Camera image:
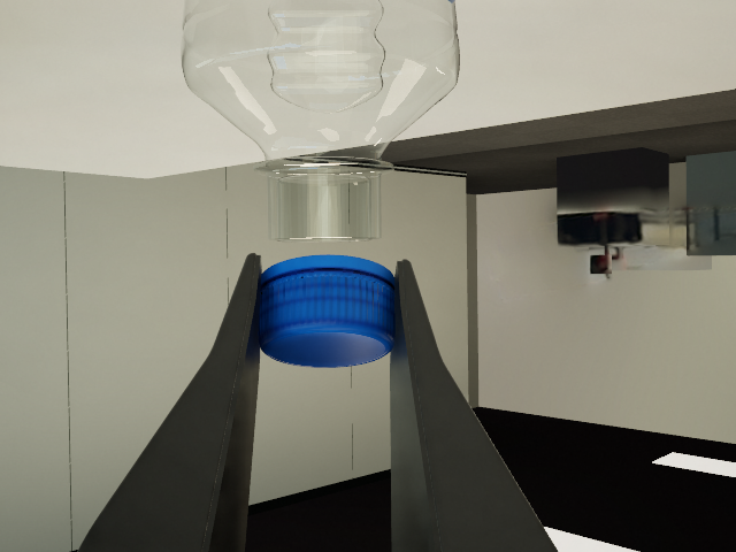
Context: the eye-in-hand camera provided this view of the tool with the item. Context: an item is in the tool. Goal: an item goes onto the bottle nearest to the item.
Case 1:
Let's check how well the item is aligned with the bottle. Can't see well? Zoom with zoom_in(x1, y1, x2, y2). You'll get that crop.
zoom_in(210, 150, 440, 380)
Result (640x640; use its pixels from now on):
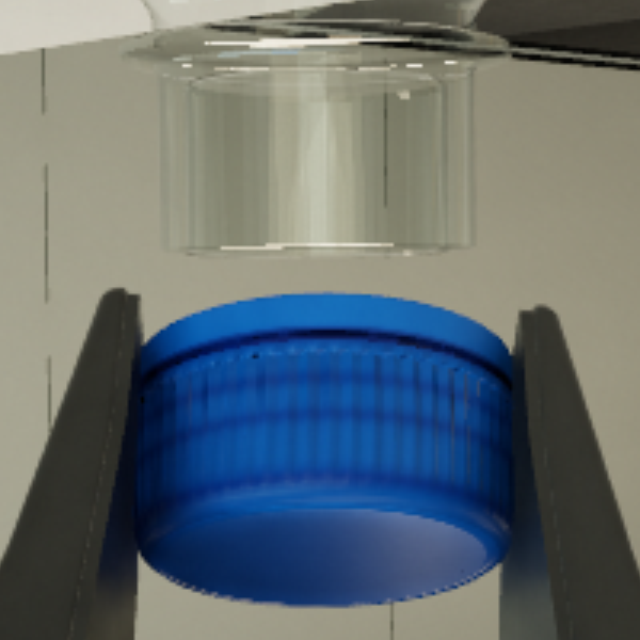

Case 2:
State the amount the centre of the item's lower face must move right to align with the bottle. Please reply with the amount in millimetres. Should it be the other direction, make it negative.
-0.4

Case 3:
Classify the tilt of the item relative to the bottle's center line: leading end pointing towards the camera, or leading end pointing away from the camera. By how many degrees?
24° away
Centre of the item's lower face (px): [324, 370]
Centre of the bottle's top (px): [318, 253]
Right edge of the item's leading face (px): [514, 369]
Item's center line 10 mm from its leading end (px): [325, 482]
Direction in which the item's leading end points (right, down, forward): [-0.03, -0.92, 0.39]
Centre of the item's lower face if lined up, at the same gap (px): [320, 370]
